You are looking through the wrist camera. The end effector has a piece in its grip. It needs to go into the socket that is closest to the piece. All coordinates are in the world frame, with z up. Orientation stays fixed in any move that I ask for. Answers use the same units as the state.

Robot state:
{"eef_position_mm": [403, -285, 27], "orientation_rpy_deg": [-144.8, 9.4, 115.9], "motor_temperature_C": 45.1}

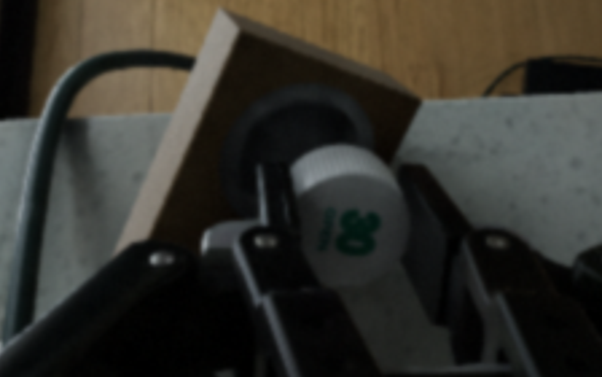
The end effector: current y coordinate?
-285

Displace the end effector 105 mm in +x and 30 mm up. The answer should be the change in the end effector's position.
[105, 0, 30]
